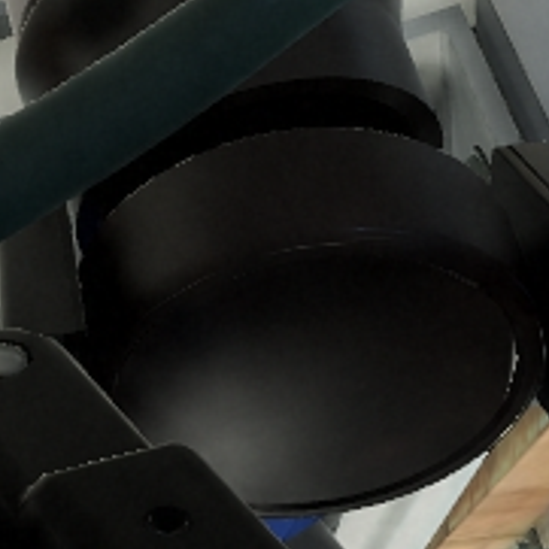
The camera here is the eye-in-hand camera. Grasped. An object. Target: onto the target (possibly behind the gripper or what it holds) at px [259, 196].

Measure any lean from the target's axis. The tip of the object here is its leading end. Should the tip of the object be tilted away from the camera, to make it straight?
No
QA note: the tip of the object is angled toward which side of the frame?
Right
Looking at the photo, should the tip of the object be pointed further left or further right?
It should be pointed further left.
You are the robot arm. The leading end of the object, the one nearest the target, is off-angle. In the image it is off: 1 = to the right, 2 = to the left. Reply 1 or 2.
1
